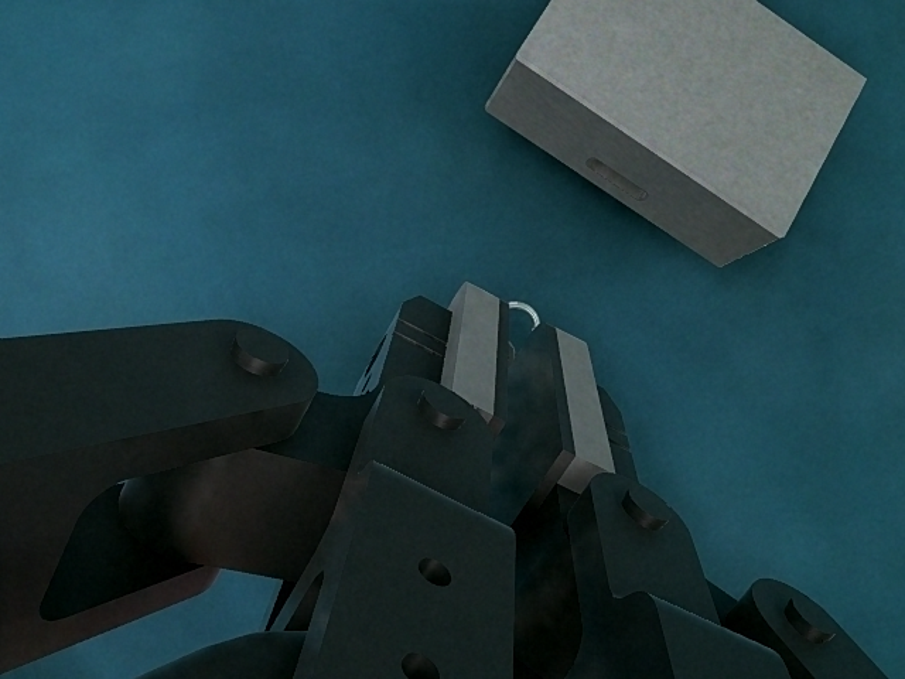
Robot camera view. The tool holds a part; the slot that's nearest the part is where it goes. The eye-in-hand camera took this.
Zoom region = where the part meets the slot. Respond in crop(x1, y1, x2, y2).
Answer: crop(380, 80, 690, 390)
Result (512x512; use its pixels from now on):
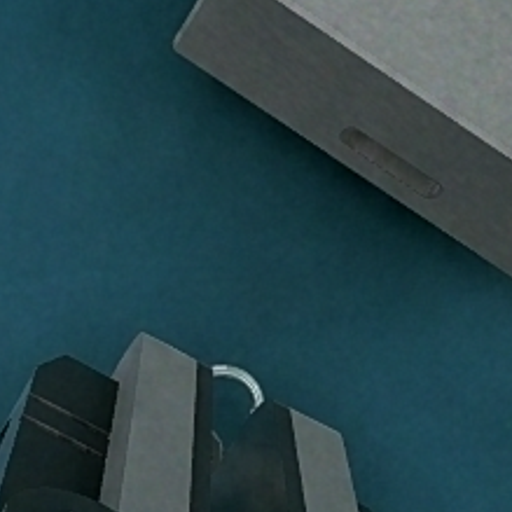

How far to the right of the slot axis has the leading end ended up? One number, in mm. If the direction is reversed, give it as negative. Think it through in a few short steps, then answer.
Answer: Leading end at [244, 370], slot at [391, 163]
Gap along the axis ≈ 24.6 mm
Pushed straight in, it lands at [374, 150]
Its miss has a component of 20.9 px to the left
Scale that way ≈ 10.93 px/mm
Offset = 20.9 / 10.93 = 1.9 mm
Answer: -1.9

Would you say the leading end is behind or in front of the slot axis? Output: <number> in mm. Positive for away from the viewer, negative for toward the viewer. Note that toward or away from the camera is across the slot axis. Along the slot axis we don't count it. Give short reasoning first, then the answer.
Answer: Leading end at [244, 370], slot at [391, 163]
Gap along the axis ≈ 24.6 mm
Pushed straight in, it lands at [374, 150]
Its miss has a component of 2.9 px toward the viewer
Scale that way ≈ 5.16 px/mm
Offset = 2.9 / 5.16 = 0.6 mm
Answer: -0.6

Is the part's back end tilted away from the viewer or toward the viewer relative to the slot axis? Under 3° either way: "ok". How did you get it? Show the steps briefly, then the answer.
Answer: If it were straight, the part would be seen about 72° from end-on
It's seen about 99° from end-on
Its back end leans 99 - 72 = 27° away from the viewer, so its leading end points toward the viewer
Answer: Away

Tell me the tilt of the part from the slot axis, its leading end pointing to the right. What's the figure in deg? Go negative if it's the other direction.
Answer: 2

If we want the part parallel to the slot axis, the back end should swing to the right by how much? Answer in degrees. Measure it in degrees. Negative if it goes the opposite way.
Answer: 2

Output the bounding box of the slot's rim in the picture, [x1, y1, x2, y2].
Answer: [344, 130, 438, 195]

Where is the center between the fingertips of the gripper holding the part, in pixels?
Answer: [178, 505]

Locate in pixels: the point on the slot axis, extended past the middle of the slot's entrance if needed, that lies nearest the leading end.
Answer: [261, 383]
